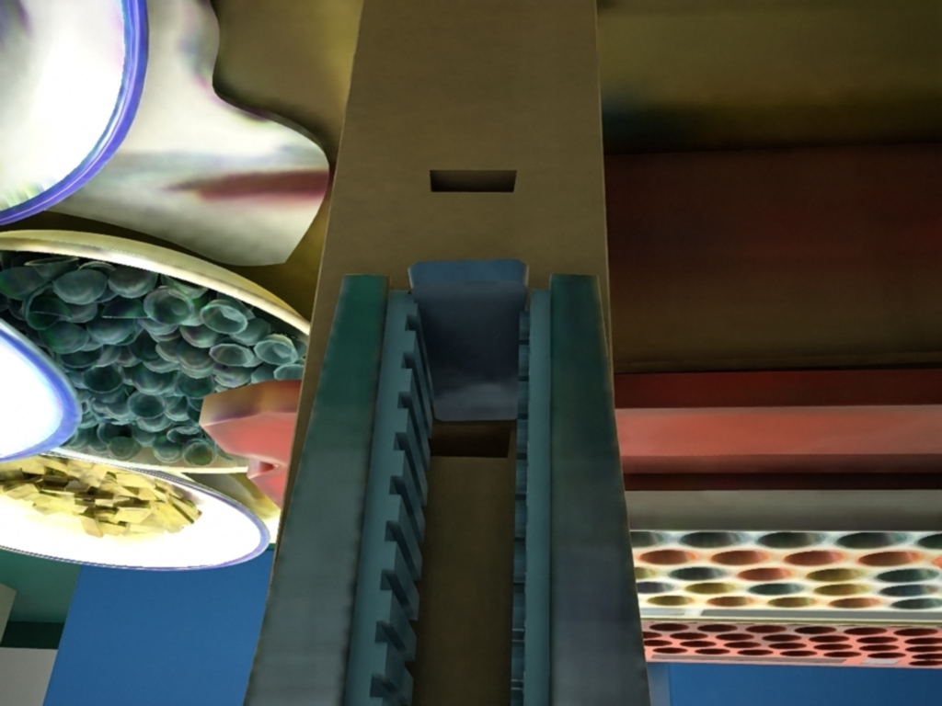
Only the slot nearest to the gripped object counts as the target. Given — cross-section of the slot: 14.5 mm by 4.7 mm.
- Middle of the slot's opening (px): (458, 440)
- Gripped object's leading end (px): (478, 413)
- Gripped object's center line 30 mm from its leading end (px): (469, 293)
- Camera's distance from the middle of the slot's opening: 11.7 cm
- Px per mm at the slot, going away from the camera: 6.7
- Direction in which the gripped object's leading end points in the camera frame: [0.04, 0.47, 0.88]
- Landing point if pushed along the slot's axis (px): (479, 428)
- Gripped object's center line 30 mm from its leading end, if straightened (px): (468, 286)
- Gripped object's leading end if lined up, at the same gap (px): (456, 426)

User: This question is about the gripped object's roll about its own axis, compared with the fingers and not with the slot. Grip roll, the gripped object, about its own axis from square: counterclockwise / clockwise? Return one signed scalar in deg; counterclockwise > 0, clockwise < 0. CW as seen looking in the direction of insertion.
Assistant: 3

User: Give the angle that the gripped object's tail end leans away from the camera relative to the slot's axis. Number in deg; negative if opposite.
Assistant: -2

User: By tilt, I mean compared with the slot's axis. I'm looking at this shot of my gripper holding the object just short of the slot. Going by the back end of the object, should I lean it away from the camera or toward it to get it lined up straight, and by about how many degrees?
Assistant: Away from the camera, 2°

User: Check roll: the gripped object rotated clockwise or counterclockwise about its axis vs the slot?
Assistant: Counterclockwise

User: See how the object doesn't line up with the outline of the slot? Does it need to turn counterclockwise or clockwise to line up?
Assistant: clockwise

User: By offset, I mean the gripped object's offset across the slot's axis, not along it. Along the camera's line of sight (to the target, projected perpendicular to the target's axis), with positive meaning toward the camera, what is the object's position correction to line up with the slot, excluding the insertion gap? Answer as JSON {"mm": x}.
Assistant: {"mm": 1}

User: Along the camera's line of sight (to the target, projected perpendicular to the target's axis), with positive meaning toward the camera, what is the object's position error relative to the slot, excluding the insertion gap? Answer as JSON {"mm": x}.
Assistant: {"mm": -1}
